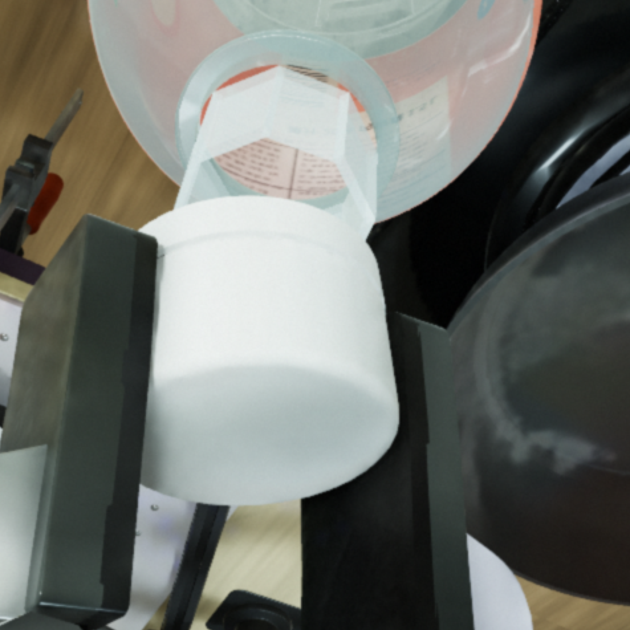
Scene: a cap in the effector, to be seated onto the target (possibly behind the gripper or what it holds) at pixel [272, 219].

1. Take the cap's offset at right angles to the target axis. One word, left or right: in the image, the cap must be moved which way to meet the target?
right
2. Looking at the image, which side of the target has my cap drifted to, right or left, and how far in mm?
Left, 1.5 mm
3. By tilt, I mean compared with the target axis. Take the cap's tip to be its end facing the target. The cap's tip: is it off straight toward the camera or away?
Toward, by 10.2°.
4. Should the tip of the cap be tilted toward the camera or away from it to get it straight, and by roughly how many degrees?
Away from the camera, 10.2°
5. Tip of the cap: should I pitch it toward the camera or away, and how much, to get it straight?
Away, 10.2°
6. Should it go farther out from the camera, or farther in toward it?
Farther in toward the camera, 1.9 mm.
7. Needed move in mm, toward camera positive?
1.9 mm
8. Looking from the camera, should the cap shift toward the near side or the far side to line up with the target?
Near side
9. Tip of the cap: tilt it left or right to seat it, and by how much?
Right by 10.2°
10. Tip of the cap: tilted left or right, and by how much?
Left by 10.2°
